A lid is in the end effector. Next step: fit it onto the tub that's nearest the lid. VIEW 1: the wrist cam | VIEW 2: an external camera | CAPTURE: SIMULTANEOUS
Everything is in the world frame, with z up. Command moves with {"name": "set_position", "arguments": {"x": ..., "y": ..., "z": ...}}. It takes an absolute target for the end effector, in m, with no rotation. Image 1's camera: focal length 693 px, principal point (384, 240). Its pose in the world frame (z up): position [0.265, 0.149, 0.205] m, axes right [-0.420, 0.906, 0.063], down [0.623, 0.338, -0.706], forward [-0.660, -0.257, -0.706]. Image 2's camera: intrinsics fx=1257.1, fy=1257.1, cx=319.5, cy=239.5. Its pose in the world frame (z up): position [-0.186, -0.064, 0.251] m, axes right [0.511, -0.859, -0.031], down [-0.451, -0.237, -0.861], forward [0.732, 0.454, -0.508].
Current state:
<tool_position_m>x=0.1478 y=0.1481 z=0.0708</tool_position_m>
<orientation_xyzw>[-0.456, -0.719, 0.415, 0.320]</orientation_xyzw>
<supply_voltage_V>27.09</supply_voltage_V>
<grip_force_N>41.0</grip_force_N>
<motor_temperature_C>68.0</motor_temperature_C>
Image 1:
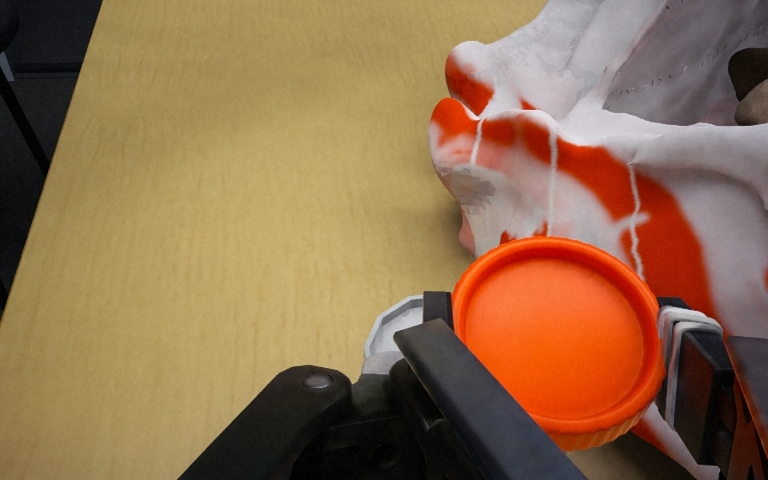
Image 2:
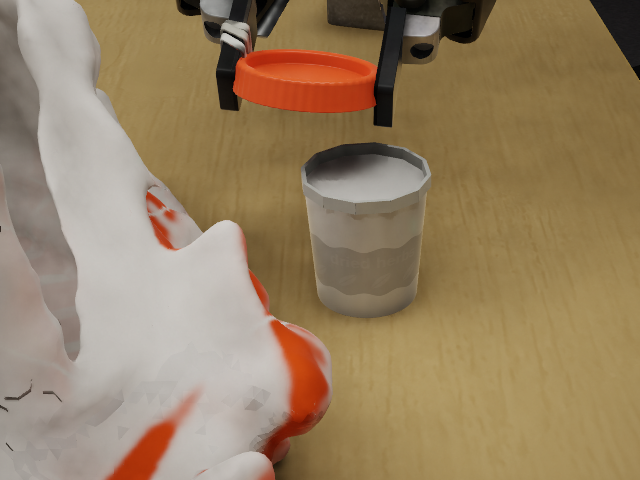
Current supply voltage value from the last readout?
27.09 V
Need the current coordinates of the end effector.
x=0.1478 y=0.1481 z=0.0708
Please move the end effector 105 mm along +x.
{"name": "set_position", "arguments": {"x": 0.2528, "y": 0.1481, "z": 0.0708}}
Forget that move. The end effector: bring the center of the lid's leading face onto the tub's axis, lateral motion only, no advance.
{"name": "set_position", "arguments": {"x": 0.1452, "y": 0.1237, "z": 0.0708}}
